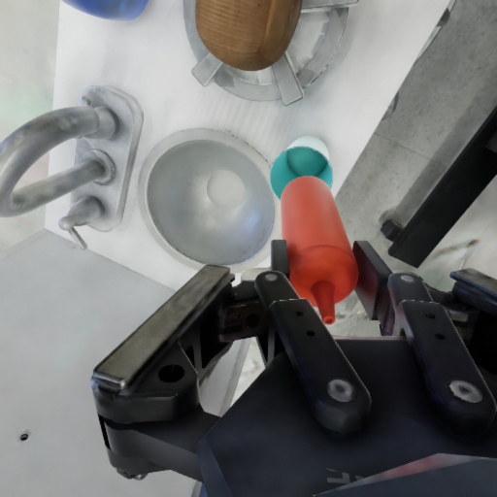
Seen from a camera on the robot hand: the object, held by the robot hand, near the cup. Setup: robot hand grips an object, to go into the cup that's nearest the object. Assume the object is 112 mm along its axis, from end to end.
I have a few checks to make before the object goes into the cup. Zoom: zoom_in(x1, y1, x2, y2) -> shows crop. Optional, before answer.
zoom_in(160, 40, 450, 330)
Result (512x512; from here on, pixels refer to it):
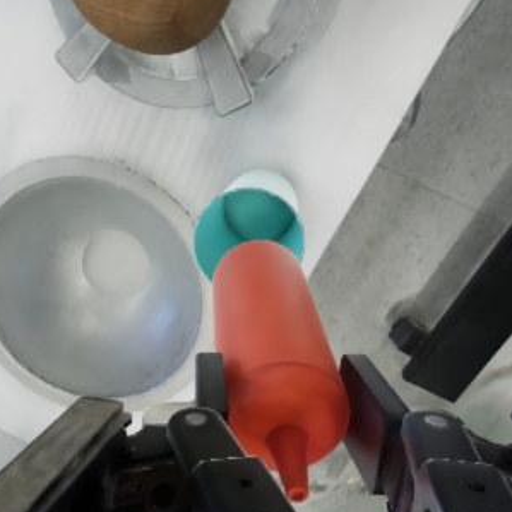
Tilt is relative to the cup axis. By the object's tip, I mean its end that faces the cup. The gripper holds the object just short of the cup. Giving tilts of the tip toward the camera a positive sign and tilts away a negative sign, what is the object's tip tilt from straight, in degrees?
+3°
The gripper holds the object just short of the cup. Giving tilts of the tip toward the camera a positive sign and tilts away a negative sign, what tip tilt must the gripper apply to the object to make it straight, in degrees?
-3°
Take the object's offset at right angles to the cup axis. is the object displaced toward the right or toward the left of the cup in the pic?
toward the right
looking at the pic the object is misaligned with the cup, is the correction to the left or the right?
to the left
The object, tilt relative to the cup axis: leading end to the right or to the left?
Left
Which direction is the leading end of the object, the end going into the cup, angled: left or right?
left
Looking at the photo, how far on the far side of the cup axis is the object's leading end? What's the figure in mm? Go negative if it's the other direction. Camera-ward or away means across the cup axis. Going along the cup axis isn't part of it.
1.1
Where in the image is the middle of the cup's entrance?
(247, 244)
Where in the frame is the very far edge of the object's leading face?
(245, 319)
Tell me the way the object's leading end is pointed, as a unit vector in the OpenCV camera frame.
[0.06, -0.55, 0.83]
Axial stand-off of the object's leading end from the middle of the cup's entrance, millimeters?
37.1 mm
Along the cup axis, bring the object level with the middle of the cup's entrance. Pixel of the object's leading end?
(264, 251)
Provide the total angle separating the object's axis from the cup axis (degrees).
11
